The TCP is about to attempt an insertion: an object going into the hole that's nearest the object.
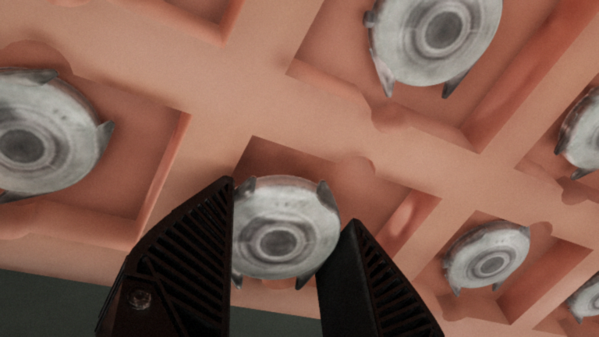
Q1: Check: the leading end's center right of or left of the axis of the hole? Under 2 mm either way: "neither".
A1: Left
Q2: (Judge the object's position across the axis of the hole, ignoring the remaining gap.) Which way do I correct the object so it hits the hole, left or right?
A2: right
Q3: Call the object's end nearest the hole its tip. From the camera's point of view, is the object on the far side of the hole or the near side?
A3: The near side
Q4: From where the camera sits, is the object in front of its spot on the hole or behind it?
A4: in front
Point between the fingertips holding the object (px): (277, 221)
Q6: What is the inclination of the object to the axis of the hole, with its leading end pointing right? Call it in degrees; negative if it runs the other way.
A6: 5
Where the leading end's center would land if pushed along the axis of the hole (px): (272, 205)
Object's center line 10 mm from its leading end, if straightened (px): (281, 243)
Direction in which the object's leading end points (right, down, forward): [-0.11, -0.59, 0.80]
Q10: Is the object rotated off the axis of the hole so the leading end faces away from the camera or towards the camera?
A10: Away
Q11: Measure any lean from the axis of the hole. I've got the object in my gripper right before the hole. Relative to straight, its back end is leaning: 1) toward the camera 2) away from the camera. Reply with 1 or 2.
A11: 1
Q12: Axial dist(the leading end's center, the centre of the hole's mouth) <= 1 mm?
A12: No
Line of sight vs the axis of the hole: 48 deg
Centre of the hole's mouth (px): (316, 229)
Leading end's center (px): (275, 221)
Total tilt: 6 deg
